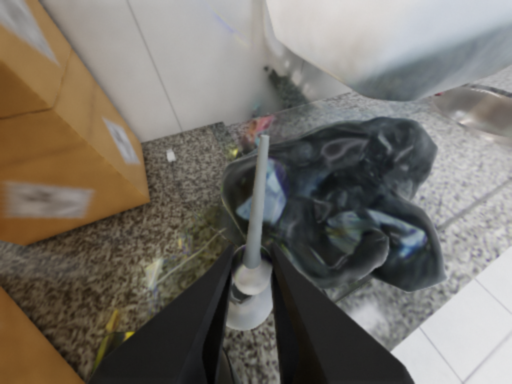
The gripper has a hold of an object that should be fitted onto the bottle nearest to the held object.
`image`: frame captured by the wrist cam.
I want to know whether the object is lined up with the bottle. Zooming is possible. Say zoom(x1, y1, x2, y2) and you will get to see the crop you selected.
zoom(170, 190, 310, 330)
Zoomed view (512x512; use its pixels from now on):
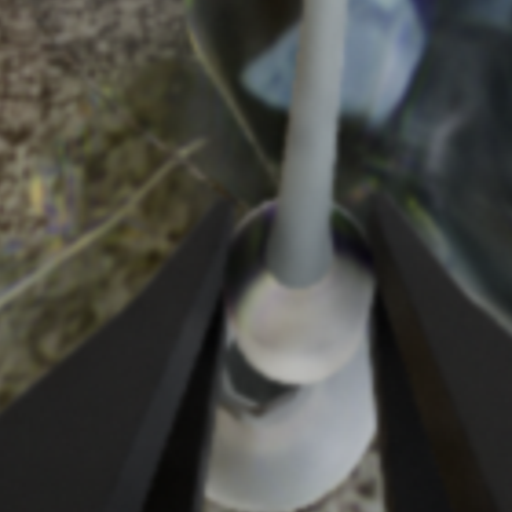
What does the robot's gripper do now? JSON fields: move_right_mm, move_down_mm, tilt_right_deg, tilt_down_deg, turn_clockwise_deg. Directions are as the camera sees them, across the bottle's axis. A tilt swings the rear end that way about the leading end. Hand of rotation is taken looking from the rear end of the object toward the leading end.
{"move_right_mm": -7.8, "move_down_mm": 7.3, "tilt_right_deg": 0, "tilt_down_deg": 11, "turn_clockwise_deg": 0}
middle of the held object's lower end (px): (298, 305)
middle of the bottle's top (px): (258, 355)
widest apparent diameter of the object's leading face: 145 px
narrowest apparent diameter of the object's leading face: 136 px
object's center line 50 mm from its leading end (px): (299, 167)
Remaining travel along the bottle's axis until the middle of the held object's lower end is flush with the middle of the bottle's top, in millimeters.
Unclear when looking along the axis: probably 7 to 21 mm. A side view would help.
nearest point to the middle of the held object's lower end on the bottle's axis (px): (254, 351)
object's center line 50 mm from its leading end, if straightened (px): (295, 249)
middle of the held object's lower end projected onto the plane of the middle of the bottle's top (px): (299, 313)
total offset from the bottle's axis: 10.7 mm
